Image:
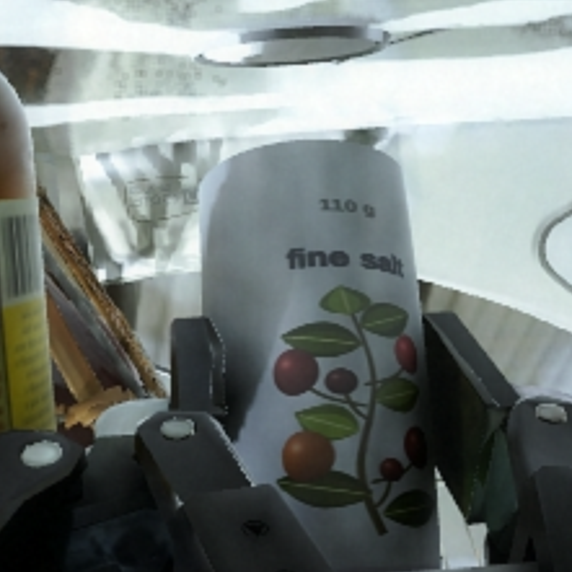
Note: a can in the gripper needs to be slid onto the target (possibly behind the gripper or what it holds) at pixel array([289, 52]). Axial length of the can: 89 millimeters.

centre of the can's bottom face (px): (301, 189)
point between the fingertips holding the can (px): (312, 360)
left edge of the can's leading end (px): (199, 198)
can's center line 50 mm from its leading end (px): (319, 445)
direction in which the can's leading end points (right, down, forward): [0.00, -0.92, 0.40]
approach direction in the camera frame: [-0.07, -1.00, -0.04]
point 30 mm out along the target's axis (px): (300, 205)
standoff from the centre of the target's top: 27 mm
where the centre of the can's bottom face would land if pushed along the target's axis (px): (291, 51)
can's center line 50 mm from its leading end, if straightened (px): (313, 440)
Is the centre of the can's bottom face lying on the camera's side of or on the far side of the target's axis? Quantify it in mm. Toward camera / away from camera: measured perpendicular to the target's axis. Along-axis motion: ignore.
Hard to tell from this view: probably between 6 mm to the camera's side and 9 mm to the far side. A closer look or another angle would help.
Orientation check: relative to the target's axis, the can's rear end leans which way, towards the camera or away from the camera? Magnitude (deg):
towards, 26°
